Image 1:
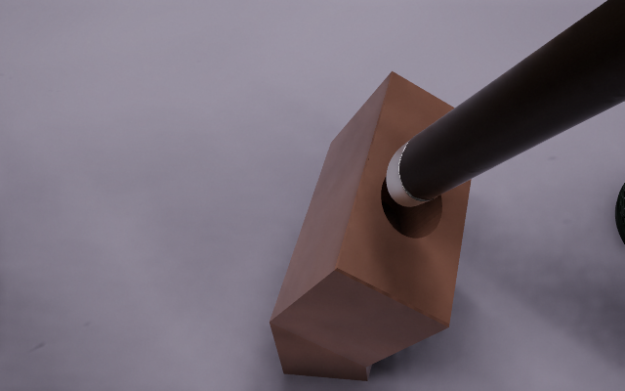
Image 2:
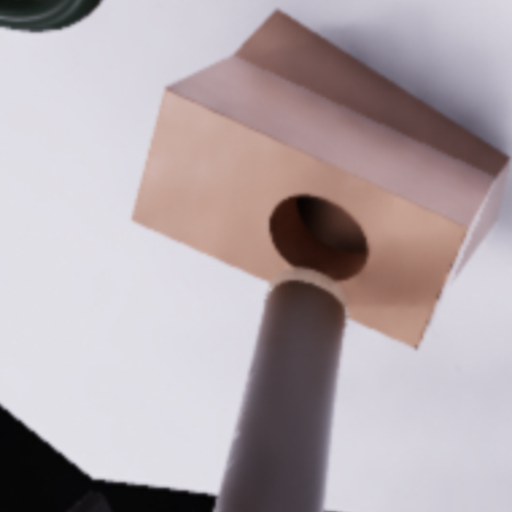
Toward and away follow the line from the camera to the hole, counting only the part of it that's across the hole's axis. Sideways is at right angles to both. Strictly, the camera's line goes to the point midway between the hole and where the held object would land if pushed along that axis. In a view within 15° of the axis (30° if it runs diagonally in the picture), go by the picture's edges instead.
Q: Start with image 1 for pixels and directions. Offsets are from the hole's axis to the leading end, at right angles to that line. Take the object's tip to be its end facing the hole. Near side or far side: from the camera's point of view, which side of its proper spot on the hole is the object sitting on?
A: Near side
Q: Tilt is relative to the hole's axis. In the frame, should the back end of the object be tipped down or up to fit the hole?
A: up
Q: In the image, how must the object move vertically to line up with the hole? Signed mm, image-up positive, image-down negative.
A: -5.5 mm
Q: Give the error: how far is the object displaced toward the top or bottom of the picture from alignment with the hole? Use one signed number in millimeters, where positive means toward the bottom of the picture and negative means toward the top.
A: -5.5 mm
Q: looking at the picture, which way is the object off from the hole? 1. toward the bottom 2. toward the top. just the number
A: 2
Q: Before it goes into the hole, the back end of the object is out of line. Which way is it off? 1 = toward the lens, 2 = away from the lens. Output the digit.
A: 1
